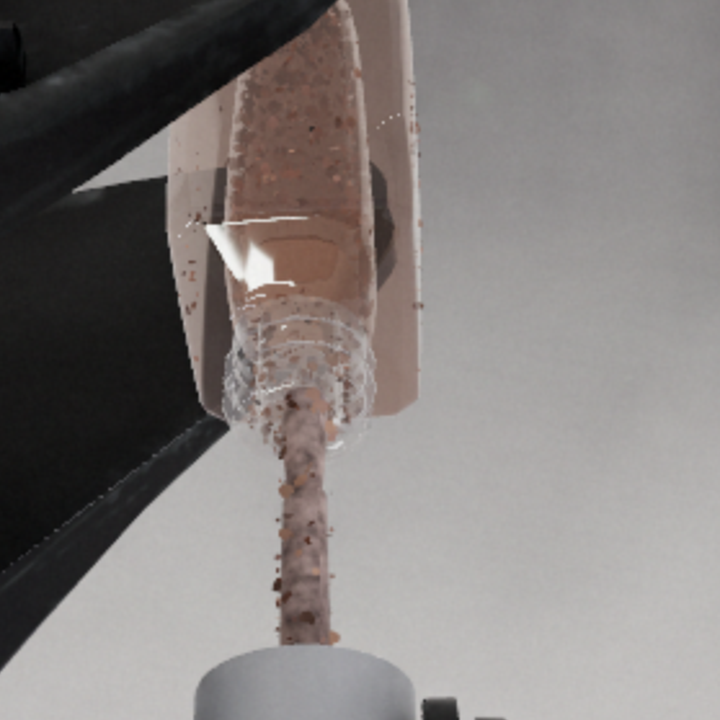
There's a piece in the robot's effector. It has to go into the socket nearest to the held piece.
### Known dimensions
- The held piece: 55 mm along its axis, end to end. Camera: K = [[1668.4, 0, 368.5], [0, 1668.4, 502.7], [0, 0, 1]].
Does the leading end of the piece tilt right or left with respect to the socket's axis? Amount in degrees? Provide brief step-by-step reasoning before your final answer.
Leading end at [305, 391]
20 mm back along its center line: [306, 626]
If it were straight, that would be at [307, 616]
The difference has a component of 1.7 px left
At about 14.75 px/mm, that's 1.7 / 14.75 = 0.1 mm
Its back end leans asin(0.1 / 20) = 0° that way
Final answer: 0°
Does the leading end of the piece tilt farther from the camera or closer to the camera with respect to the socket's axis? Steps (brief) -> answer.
If it were straight, the piece would be seen about 49° from end-on
It's seen about 53° from end-on
Its back end leans 53 - 49 = 4° farther from the camera, so its leading end points closer to the camera
Final answer: Closer
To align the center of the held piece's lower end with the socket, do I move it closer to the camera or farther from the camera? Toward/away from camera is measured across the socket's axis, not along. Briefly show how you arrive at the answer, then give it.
Leading end at [305, 391], socket at [299, 427]
Gap along the axis ≈ 1.0 mm
Pushed straight in, it lands at [305, 381]
Its miss has a component of 45.9 px closer to the camera
Scale that way ≈ 8.46 px/mm
Offset = 45.9 / 8.46 = 5.4 mm
Final answer: Farther
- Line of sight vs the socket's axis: 51°
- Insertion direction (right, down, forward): [-0.03, -0.80, 0.60]
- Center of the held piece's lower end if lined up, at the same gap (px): [299, 437]
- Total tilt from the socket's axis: 4°
